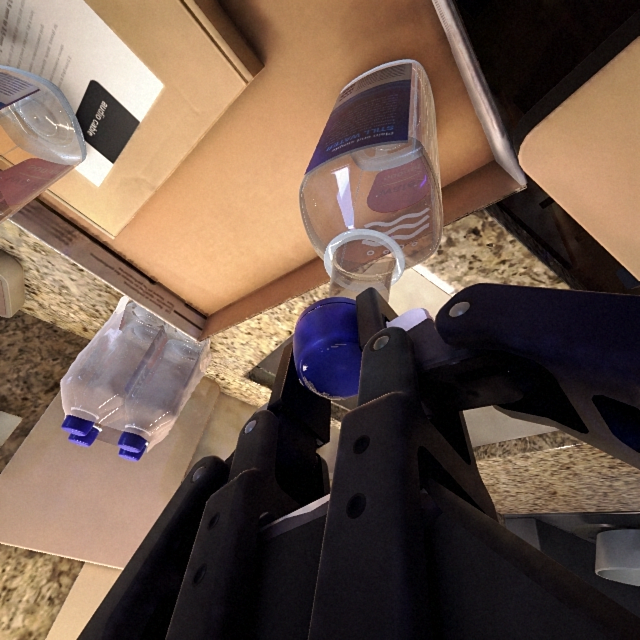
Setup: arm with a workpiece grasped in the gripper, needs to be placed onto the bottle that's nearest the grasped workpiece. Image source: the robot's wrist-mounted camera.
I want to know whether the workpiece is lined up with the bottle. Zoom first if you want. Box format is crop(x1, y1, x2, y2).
crop(250, 210, 450, 410)
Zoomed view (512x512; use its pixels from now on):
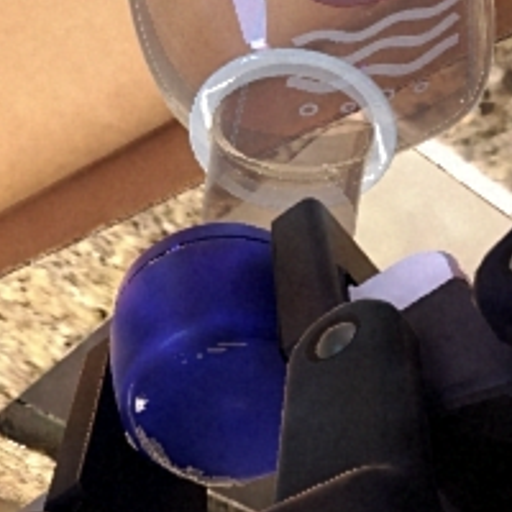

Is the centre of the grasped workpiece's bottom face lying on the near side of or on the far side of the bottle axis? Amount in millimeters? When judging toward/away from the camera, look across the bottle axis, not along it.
far side, 5.2 mm

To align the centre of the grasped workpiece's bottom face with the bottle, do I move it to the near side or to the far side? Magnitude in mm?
near side, 5.2 mm

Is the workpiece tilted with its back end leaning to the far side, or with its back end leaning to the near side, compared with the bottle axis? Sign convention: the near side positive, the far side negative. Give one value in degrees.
16

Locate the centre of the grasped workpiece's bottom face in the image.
(217, 305)

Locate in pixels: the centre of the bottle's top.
(276, 220)

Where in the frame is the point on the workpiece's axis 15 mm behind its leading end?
(228, 376)

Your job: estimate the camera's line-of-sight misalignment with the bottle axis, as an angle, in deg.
47 degrees

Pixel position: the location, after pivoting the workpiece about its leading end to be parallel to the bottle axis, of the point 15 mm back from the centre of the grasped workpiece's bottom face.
(199, 394)

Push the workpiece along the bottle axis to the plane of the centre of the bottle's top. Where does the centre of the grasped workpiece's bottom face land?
(231, 236)
